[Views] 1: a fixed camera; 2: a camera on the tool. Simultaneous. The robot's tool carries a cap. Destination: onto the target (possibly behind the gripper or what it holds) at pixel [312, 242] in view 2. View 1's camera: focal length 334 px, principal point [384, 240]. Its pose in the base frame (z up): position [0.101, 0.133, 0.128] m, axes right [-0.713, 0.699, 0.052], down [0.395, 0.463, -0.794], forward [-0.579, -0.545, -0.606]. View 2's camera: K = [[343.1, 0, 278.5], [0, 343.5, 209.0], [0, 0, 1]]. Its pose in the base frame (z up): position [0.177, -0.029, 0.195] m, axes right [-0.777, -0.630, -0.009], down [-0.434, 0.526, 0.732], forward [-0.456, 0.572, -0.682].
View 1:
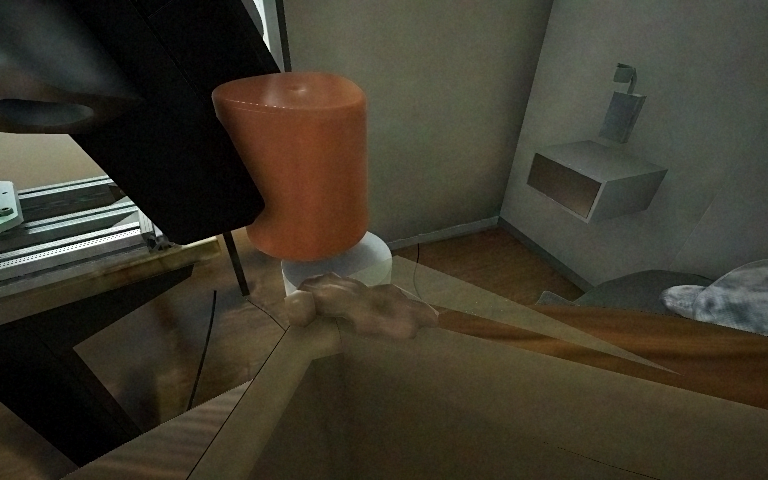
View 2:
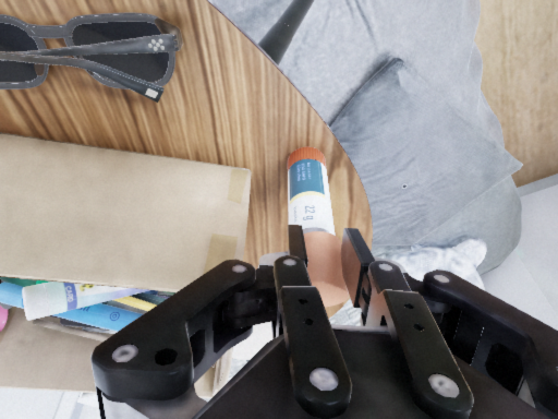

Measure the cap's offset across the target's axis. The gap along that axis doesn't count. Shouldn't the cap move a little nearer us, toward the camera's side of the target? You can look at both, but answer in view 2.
No
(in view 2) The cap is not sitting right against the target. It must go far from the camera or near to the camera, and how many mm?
Far from the camera, by 6.6 mm.
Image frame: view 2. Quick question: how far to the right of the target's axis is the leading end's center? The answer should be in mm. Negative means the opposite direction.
2.1
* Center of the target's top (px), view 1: [337, 256]
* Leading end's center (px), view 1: [309, 222]
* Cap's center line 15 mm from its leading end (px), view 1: [303, 163]
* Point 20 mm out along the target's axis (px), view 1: [334, 184]
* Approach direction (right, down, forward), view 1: [-0.05, 0.79, 0.61]
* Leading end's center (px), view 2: [316, 247]
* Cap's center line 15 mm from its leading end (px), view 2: [317, 270]
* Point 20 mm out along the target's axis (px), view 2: [314, 272]
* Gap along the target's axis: 8.4 mm
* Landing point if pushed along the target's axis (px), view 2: [315, 234]
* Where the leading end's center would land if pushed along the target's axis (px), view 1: [312, 250]
